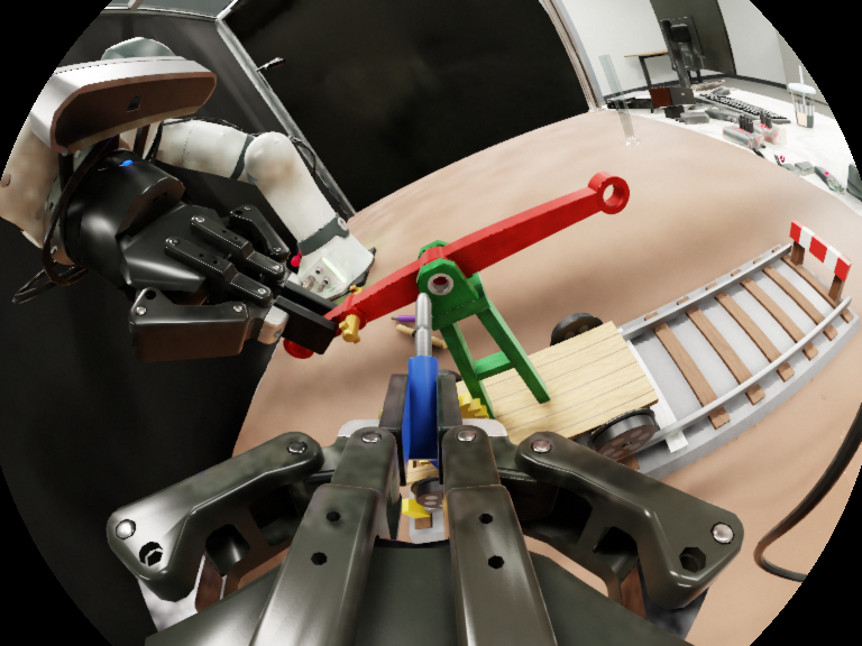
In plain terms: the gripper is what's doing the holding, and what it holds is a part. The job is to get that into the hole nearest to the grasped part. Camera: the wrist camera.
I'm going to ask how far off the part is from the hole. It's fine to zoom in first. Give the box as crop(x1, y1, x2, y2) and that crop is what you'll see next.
crop(360, 250, 480, 370)
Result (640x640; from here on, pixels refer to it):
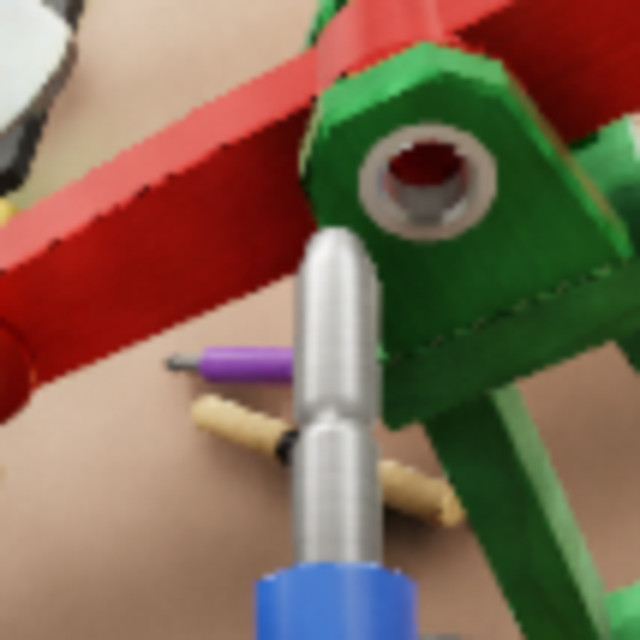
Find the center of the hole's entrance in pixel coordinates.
[427, 182]
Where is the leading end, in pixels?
[336, 242]
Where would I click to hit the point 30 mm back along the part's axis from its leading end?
[336, 573]
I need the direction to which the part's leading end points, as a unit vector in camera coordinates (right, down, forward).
[-0.01, -0.89, 0.46]
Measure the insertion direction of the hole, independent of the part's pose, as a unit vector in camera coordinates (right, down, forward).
[-0.03, -0.63, 0.77]
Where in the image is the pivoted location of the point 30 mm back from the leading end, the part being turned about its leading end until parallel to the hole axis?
[342, 482]
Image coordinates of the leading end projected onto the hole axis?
[430, 211]
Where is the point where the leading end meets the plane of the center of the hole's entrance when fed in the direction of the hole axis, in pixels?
[335, 213]
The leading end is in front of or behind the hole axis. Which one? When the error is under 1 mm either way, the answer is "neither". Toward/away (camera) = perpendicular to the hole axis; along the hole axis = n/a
behind
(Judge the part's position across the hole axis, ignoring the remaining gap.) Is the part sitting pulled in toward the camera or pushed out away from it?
Pushed out away from the camera, 2.5 mm.
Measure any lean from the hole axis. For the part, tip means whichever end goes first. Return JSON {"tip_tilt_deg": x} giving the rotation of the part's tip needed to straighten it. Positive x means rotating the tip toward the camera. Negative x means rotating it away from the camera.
{"tip_tilt_deg": -23}
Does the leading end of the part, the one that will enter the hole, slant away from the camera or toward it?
toward
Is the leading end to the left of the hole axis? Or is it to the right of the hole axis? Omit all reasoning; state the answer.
left
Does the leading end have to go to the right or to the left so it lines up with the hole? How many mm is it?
right, 8.2 mm
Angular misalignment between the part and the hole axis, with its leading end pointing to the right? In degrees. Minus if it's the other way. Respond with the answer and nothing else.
2
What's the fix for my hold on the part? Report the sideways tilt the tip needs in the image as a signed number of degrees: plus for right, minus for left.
-2°
